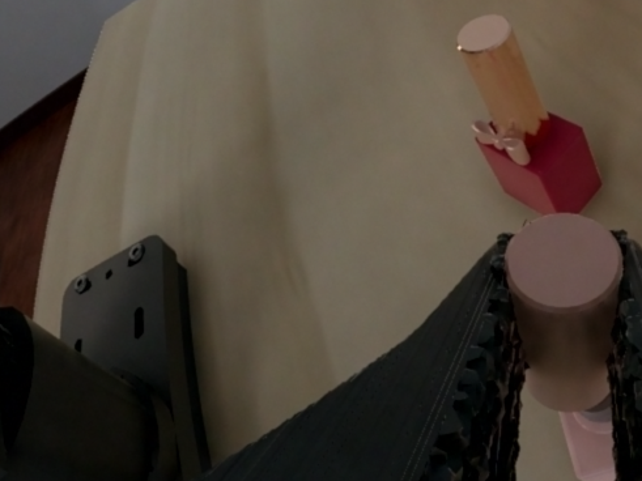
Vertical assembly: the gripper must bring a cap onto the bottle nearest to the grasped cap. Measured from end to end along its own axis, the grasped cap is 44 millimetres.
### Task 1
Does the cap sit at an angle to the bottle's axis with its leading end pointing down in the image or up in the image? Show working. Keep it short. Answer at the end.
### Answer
Leading end at (569, 370)
30 mm back along its center line: (565, 304)
If it were straight, that would be at (519, 310)
The difference has a component of 5.1 px up in the image
At about 6.01 px/mm, that's 5.1 / 6.01 = 0.8 mm
Its rear end leans asin(0.8 / 30) = 2° that way, so its leading end points down in the image
Final answer: down

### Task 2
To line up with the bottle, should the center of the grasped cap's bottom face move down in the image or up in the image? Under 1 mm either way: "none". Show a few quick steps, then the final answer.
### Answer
Leading end at (569, 370), bottle at (594, 390)
Gap along the axis ≈ 13.0 mm
Pushed straight on, it lands at (584, 388)
Its miss has a component of 2.4 px up in the image
Scale that way ≈ 4.42 px/mm
Offset = 2.4 / 4.42 = 0.5 mm
Final answer: none

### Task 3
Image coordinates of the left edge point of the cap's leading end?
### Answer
(523, 368)

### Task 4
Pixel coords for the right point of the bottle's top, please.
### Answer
(619, 388)

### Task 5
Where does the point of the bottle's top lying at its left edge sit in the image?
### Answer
(569, 391)

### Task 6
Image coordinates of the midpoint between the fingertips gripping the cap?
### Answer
(567, 264)

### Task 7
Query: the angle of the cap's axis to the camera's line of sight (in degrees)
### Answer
19°

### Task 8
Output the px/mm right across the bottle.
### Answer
4.8

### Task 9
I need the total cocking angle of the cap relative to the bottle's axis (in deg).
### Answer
13°
